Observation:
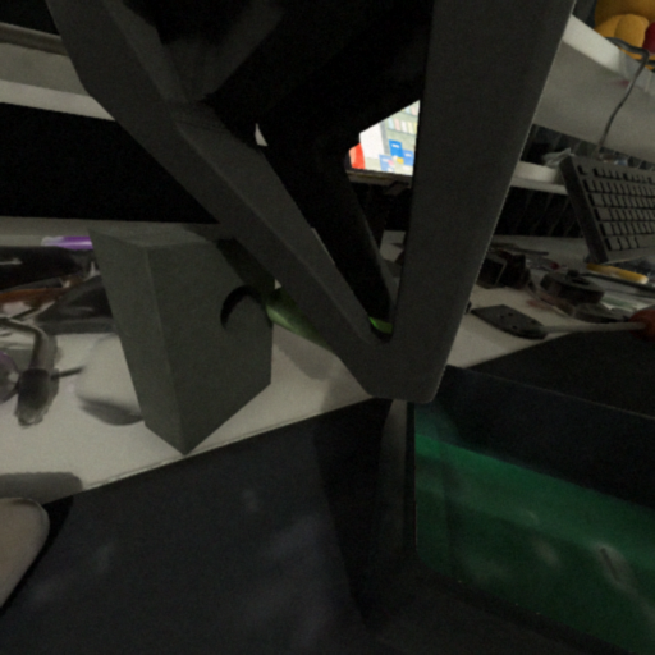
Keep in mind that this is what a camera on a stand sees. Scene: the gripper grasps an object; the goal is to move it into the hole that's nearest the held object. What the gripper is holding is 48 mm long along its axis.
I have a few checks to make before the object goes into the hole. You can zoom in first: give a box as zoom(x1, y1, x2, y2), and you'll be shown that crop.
zoom(200, 230, 330, 360)
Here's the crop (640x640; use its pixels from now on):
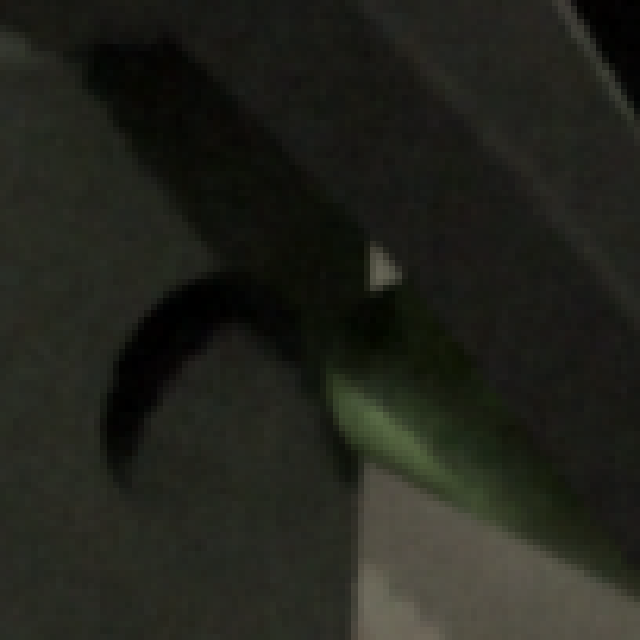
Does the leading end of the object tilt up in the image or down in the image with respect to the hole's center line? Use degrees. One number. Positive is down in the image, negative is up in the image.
-4
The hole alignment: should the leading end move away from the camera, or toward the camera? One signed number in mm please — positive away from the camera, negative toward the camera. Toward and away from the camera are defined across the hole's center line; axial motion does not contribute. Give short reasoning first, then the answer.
Leading end at [389, 355], hole at [211, 394]
Gap along the axis ≈ 5.1 mm
Pushed straight in, it lands at [330, 334]
Its miss has a component of 89.6 px away from the camera
Scale that way ≈ 9.51 px/mm
Offset = 89.6 / 9.51 = 9.4 mm
=> -9.4
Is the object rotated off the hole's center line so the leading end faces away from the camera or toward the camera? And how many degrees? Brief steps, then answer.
If it were straight, the object would be seen about 57° from end-on
It's seen about 44° from end-on
Its rear end leans 57 - 44 = 13° toward the camera, so its leading end points away from the camera
=> away, 13°
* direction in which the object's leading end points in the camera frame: [-0.75, -0.35, 0.56]
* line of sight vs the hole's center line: 51°
